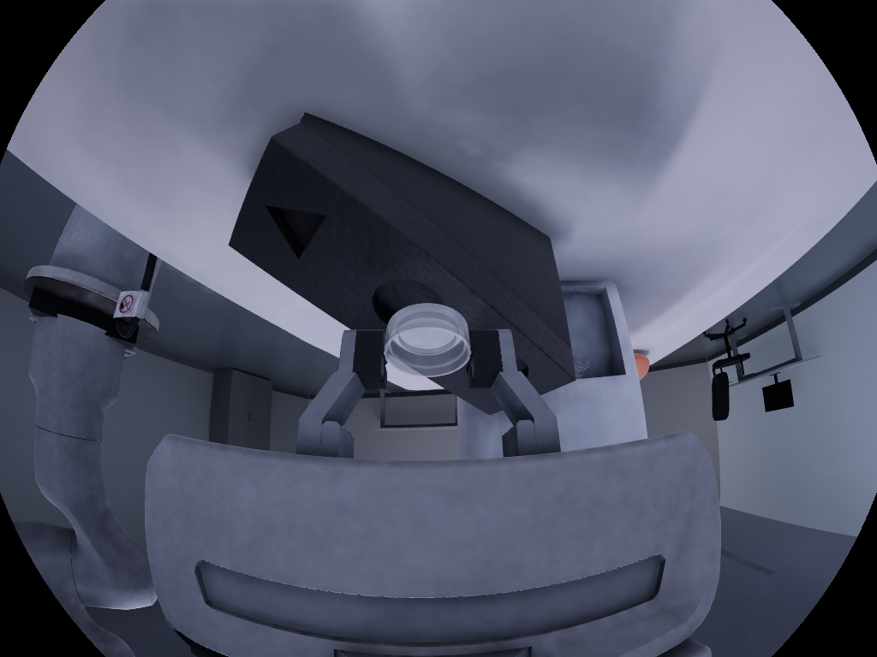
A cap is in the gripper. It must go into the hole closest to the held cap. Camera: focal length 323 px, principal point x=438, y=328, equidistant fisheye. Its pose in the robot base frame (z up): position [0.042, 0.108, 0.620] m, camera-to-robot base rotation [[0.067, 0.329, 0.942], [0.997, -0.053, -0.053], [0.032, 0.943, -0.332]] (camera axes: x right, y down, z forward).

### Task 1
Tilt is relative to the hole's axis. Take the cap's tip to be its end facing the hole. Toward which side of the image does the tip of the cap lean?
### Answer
Left
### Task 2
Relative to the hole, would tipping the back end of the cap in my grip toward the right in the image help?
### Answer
No
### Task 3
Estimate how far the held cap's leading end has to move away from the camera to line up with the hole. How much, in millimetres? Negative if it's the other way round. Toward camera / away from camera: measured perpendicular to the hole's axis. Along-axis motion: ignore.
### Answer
7
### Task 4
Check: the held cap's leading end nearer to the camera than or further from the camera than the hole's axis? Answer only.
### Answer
nearer
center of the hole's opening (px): x=408, y=308
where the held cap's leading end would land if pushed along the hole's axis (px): x=433, y=302
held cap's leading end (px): x=427, y=329
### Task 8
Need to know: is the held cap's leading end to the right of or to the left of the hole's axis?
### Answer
right
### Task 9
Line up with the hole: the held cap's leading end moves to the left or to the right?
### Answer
left
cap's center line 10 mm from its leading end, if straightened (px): x=422, y=349
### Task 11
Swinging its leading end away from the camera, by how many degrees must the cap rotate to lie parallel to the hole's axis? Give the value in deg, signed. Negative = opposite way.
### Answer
2
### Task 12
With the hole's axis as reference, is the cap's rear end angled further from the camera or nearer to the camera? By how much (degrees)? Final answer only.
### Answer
2° further
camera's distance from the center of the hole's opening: 14.1 cm
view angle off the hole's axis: 45°
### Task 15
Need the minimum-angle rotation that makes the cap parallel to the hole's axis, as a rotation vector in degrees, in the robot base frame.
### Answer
[9, -5, 3]
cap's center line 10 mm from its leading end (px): x=427, y=350
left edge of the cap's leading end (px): x=387, y=324
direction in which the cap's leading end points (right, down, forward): [-0.02, -0.77, 0.63]
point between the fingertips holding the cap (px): x=427, y=334
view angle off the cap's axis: 51°
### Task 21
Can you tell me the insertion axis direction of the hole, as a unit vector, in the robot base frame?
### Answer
[0.41, 0.15, -0.90]
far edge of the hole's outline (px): x=402, y=331
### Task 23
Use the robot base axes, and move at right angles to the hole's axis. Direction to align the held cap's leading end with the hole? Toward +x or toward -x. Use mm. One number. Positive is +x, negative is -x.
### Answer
4
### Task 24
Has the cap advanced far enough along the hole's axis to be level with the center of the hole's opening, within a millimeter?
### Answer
no
